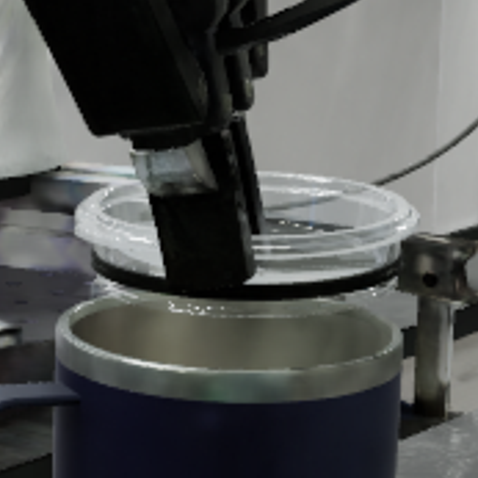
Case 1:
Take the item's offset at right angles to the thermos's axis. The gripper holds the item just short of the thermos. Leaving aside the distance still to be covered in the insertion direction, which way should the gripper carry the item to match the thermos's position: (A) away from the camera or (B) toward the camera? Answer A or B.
B
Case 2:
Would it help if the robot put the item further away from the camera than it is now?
No
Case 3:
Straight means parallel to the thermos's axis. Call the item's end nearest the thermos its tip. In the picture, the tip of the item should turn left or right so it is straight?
left
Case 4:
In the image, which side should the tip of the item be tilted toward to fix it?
Left
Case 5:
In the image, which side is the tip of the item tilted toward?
Right
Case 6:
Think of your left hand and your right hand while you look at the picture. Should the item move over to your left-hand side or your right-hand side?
It should move over to the left-hand side.
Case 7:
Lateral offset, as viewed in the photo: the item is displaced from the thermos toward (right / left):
Right
